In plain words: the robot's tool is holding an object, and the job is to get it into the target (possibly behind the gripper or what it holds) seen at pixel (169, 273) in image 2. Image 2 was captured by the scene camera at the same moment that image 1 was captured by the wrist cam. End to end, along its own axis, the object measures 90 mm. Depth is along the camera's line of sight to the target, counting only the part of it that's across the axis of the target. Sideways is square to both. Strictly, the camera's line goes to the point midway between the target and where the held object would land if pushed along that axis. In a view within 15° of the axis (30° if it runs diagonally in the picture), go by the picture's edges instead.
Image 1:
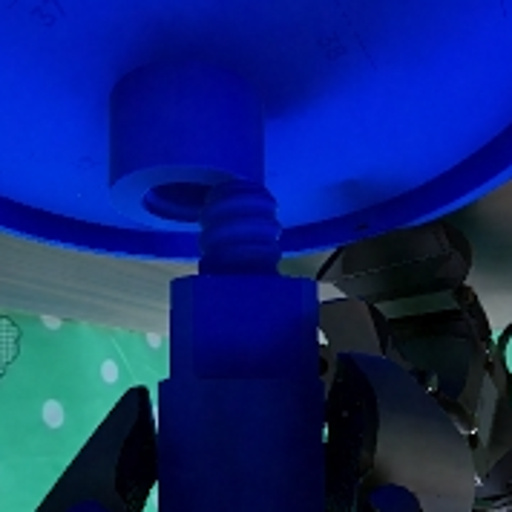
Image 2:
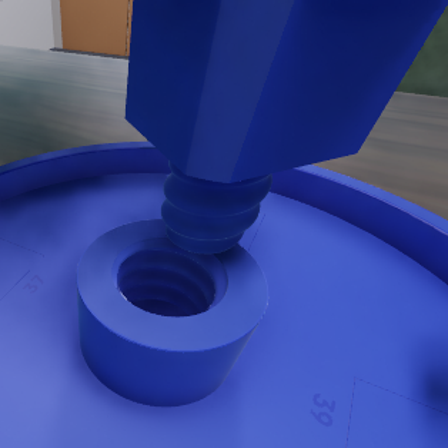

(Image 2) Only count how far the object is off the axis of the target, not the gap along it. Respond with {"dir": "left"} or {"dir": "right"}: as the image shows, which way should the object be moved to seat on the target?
{"dir": "left"}
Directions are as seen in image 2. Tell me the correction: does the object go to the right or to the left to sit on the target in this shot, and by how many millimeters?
To the left, 4.6 millimeters
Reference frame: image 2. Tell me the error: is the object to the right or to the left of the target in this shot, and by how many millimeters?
To the right, 4.6 millimeters
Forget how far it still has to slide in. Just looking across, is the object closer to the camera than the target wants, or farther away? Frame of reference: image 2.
farther away
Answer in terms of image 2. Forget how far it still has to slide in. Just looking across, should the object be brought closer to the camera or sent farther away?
closer
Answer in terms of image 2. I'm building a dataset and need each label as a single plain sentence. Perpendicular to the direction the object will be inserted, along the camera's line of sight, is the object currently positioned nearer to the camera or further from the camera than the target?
It is positioned further from the camera.
